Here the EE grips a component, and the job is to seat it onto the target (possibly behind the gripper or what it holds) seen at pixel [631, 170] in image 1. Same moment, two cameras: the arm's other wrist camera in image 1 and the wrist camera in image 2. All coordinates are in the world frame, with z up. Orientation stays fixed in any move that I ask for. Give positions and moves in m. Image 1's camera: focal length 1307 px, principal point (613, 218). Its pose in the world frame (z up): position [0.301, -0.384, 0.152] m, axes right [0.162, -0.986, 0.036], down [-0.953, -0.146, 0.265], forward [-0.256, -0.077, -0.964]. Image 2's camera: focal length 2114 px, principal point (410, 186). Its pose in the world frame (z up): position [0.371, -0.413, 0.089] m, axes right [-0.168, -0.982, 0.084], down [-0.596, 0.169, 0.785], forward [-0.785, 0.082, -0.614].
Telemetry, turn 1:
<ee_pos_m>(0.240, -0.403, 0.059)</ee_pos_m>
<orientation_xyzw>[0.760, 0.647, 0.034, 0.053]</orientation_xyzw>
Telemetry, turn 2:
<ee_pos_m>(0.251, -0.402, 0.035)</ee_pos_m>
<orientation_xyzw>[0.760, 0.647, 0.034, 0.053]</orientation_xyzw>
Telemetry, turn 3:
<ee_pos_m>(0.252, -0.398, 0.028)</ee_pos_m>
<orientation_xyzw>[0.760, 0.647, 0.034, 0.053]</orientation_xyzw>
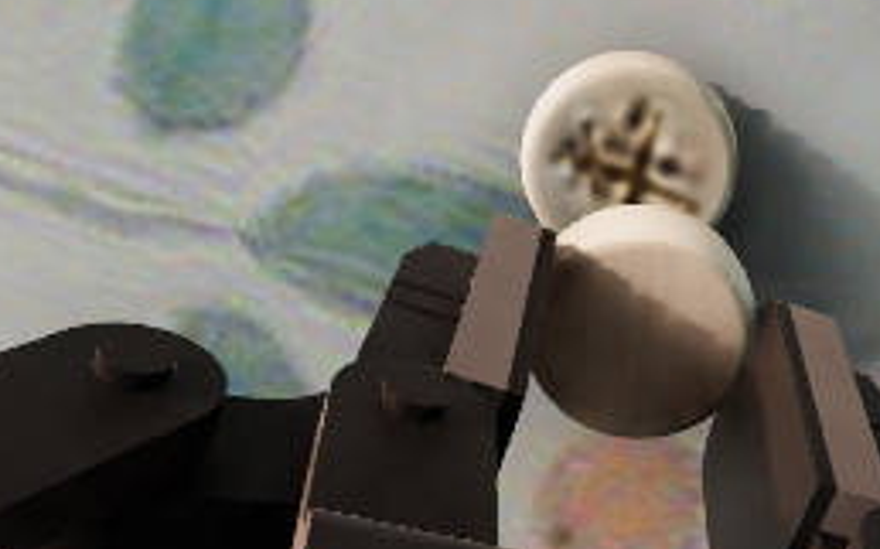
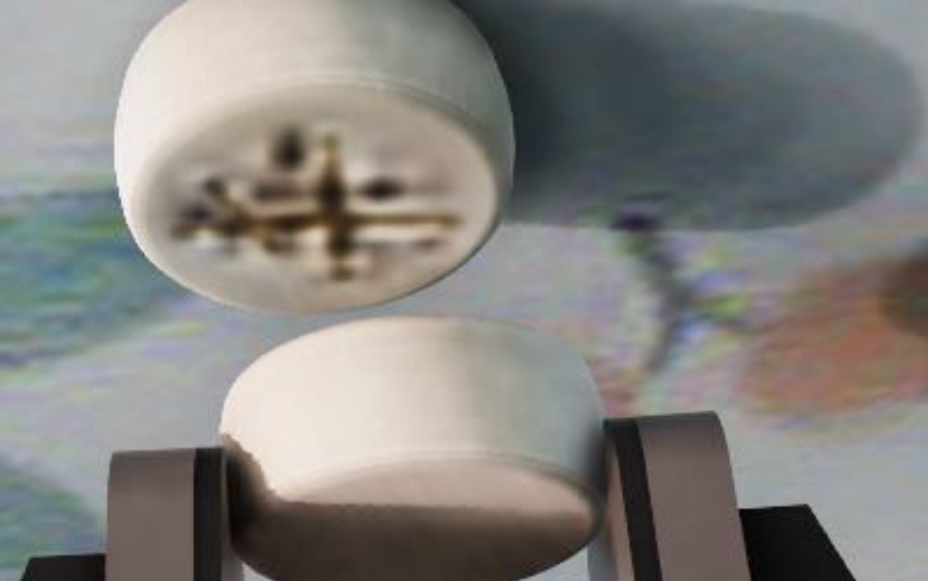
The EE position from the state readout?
(0.252, -0.398, 0.028)

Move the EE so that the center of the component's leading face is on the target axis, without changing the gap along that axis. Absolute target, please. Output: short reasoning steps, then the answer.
Now at (0.252, -0.398, 0.028)
Move by (0.013, 0.003, 0.000)
x: 0.252 + 0.013 = 0.265
y: -0.398 + 0.003 = -0.395
z: 0.028 + 0.000 = 0.028
So: (0.265, -0.395, 0.028)
